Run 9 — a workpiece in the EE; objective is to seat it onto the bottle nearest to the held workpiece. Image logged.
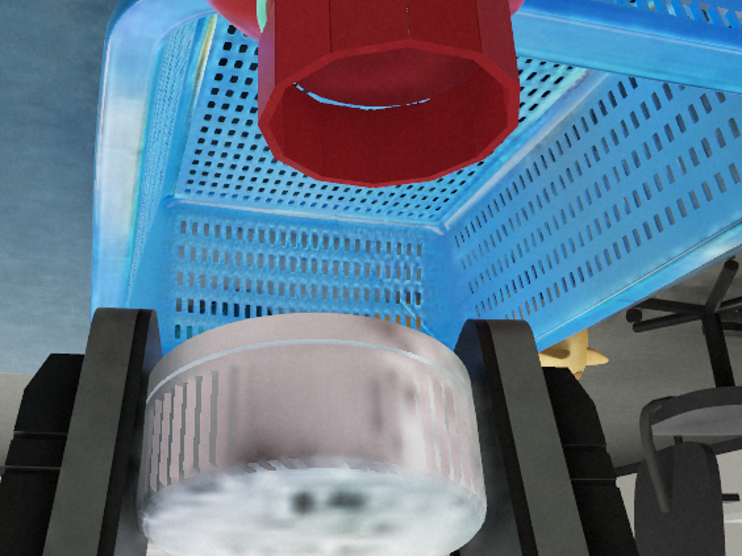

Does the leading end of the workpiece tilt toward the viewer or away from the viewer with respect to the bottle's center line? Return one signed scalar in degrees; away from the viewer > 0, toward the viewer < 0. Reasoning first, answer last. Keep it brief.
If it were straight, the workpiece would be seen about 77° from end-on
It's seen about 63° from end-on
Its back end leans 77 - 63 = 14° toward the viewer, so its leading end points away from the viewer
Final answer: 14
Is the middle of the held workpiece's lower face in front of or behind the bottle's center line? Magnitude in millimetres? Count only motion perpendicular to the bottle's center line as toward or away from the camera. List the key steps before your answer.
Leading end at [308, 401], bottle at [388, 125]
Gap along the axis ≈ 35.0 mm
Pushed straight on, it lands at [303, 157]
Its miss has a component of 27.7 px away from the viewer
Scale that way ≈ 3.91 px/mm
Offset = 27.7 / 3.91 = 7.1 mm
Final answer: Behind, 7.1 mm
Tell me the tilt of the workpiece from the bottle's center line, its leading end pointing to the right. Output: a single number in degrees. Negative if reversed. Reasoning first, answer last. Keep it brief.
Leading end at [308, 401]
10 mm back along its center line: [309, 477]
If it were straight, that would be at [309, 483]
The difference has a component of 1.7 px to the right
At about 8.4 px/mm, that's 1.7 / 8.4 = 0.2 mm
Its back end leans asin(0.2 / 10) = 1° that way, so its leading end points to the left
Final answer: -1
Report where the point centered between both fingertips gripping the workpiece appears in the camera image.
[308, 389]
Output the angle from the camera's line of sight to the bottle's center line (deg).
57°
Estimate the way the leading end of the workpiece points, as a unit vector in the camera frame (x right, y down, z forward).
[-0.01, -0.81, 0.58]
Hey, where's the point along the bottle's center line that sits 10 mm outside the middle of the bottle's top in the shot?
[392, 192]
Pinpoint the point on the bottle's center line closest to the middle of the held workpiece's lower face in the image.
[404, 384]
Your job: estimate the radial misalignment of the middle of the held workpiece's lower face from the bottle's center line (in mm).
13.6 mm
